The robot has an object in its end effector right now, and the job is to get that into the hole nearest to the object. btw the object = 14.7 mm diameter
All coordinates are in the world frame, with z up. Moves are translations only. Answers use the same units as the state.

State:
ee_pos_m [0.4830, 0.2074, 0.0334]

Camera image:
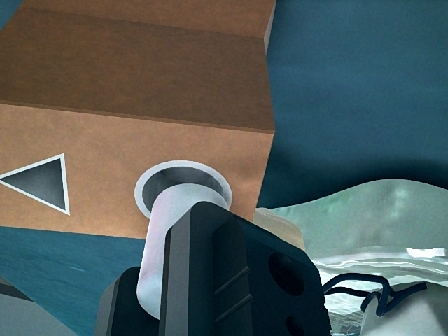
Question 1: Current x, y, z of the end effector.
[0.4830, 0.2074, 0.0334]
